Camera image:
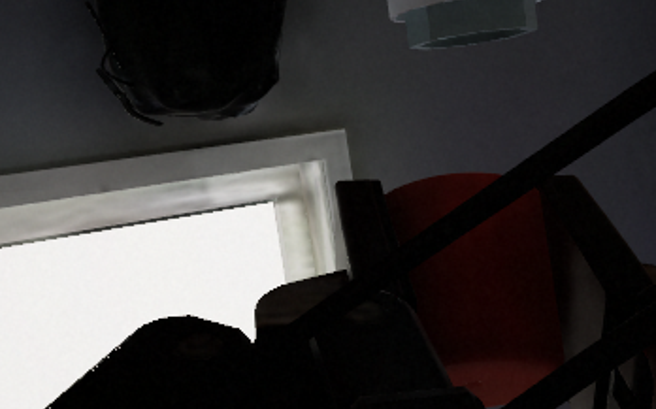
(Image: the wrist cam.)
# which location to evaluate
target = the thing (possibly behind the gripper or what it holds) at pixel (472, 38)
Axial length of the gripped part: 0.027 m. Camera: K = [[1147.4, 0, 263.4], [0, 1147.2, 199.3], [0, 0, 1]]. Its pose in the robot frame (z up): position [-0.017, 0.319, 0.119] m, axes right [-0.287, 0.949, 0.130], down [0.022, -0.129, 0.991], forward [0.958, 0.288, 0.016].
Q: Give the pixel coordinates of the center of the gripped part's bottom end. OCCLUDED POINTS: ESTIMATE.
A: (453,213)

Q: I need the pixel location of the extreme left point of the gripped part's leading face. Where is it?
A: (365,224)

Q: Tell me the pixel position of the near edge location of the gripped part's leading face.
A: (446,173)

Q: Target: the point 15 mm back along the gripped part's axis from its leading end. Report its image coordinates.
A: (465,307)

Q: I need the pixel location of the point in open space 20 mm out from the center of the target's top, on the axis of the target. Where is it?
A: (490,173)

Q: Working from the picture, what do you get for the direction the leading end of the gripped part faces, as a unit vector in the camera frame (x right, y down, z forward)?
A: [-0.04, -0.89, 0.45]

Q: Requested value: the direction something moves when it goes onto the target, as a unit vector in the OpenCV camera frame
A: [-0.13, -0.99, -0.02]

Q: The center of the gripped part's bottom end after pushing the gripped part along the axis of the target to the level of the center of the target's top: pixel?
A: (431,44)

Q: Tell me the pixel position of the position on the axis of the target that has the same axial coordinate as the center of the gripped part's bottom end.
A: (494,207)

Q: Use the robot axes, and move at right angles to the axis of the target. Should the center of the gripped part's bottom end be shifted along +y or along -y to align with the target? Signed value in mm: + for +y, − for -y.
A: 5.6

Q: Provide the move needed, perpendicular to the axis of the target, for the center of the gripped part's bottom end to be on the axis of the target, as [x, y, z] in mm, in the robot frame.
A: [-2.2, 5.6, 0.0]

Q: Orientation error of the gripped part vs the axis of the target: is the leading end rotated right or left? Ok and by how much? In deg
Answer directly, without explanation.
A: 0 deg

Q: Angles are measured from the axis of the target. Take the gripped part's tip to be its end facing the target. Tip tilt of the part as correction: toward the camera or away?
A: As correction, the tip should be tilted 28° toward the camera.

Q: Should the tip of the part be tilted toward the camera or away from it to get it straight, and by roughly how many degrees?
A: Toward the camera, 28°

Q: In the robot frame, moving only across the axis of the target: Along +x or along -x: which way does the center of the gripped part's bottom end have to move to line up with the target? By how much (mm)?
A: 2.2 mm -x

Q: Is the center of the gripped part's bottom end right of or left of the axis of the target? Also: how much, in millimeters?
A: 6.0 mm left

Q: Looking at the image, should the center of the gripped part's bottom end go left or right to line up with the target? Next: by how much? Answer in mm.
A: 6.0 mm right

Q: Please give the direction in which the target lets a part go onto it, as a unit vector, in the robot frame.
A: [0.00, 0.00, -1.00]
